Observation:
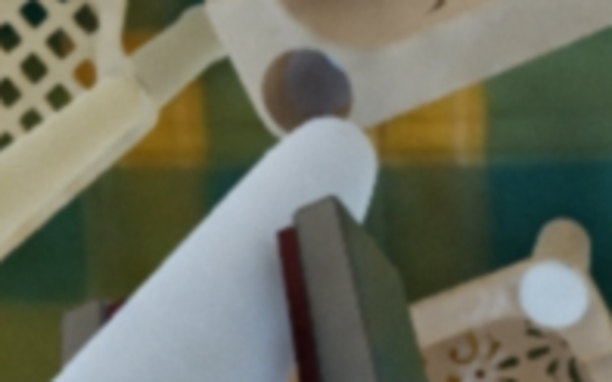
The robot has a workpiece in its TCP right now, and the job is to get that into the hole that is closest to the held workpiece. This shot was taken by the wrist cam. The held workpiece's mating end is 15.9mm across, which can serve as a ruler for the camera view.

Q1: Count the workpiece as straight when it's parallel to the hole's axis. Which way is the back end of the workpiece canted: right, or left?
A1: It's canted right.

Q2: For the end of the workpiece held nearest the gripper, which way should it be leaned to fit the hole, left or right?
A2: left

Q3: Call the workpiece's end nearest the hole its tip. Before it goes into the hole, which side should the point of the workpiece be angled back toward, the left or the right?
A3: It should be angled back toward the right.

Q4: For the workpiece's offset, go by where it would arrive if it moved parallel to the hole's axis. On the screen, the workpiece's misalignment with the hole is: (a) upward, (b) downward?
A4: (b) downward

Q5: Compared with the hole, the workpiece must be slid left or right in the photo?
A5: Left

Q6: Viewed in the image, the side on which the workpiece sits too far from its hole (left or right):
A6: Right

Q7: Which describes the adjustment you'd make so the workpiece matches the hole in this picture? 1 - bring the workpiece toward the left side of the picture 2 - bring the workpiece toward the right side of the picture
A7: 1

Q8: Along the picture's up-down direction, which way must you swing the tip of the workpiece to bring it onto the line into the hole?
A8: Upward
